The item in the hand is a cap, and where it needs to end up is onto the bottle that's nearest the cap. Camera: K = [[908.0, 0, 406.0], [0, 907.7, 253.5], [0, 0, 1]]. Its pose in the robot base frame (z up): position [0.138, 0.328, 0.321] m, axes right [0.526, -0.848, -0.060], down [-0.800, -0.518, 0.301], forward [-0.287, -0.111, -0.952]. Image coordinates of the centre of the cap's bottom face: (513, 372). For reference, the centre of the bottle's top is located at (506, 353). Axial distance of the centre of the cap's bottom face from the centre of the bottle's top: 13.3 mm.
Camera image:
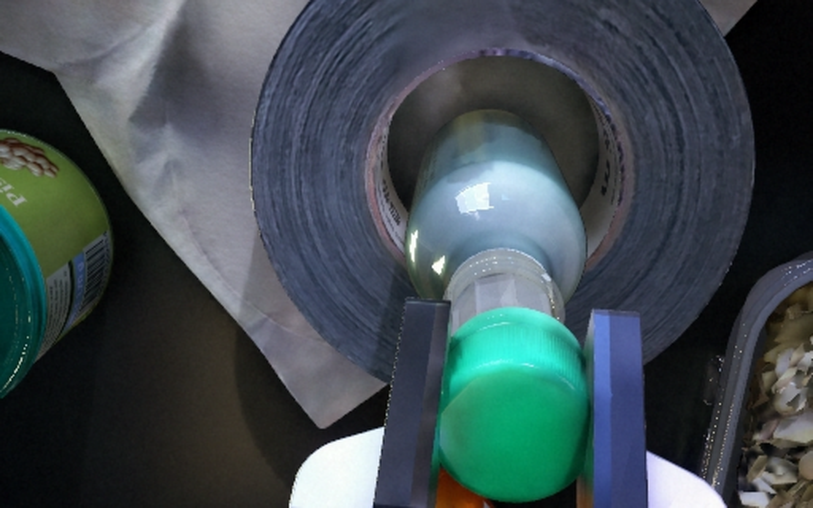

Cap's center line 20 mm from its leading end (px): (512, 434)
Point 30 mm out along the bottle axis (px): (515, 430)
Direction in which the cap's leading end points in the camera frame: [0.12, -0.35, 0.93]
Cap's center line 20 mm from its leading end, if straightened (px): (520, 428)

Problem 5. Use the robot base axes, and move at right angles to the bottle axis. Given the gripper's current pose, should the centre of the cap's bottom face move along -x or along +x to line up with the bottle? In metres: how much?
-x, 0.0021 m

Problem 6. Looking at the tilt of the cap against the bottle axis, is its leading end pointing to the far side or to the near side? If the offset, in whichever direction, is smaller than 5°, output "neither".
neither

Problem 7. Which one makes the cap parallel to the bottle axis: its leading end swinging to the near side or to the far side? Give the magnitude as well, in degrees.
Far side, 3°

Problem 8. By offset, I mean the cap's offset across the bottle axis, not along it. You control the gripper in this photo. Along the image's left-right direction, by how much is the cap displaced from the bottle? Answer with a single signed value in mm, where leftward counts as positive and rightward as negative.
-0.8 mm

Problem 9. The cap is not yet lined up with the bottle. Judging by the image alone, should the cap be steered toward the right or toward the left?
Toward the left

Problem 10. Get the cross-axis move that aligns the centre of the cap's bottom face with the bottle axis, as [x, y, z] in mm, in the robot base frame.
[-2.1, -0.7, 0.0]

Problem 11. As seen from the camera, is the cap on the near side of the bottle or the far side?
near

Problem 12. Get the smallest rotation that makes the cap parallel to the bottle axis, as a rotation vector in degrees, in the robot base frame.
[1, 4, 0]

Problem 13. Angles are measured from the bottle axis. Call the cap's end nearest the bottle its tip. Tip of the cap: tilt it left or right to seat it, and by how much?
Left by 4°

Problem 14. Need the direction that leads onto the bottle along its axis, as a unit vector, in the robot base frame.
[0.00, 0.00, -1.00]
